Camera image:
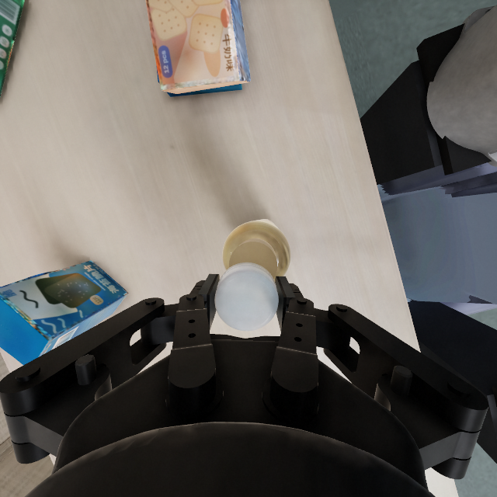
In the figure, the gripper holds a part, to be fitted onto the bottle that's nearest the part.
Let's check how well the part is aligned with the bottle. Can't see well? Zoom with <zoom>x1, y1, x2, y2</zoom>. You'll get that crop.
<zoom>180, 210, 320, 350</zoom>
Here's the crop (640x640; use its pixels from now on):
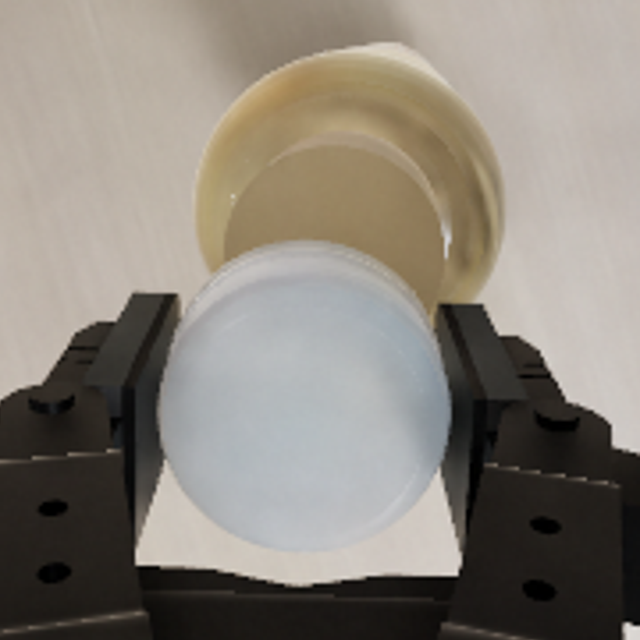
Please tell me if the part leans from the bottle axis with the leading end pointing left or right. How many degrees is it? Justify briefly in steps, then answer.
Leading end at (305, 370)
20 mm back along its center line: (304, 421)
If it were straight, that would be at (290, 418)
The difference has a component of 13.6 px right
At about 7.52 px/mm, that's 13.6 / 7.52 = 1.8 mm
Its tail end leans asin(1.8 / 20) = 5° that way, so its leading end points left
Final answer: left, 5°
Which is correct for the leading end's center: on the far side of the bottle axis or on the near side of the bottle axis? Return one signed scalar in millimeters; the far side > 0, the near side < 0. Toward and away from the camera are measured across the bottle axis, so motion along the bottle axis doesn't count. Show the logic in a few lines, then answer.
Leading end at (305, 370), bottle at (333, 255)
Gap along the axis ≈ 8.1 mm
Pushed straight on, it lands at (310, 353)
Its miss has a component of 100.7 px to the far side
Scale that way ≈ 6.05 px/mm
Offset = 100.7 / 6.05 = 16.6 mm
Final answer: 16.6
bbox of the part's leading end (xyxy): [170, 239, 439, 495]
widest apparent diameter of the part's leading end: 269 px
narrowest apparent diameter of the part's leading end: 255 px
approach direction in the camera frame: [0.09, -0.13, 0.99]
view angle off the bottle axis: 13°
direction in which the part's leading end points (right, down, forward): [0.00, -0.15, 0.99]
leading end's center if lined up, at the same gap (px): (329, 266)
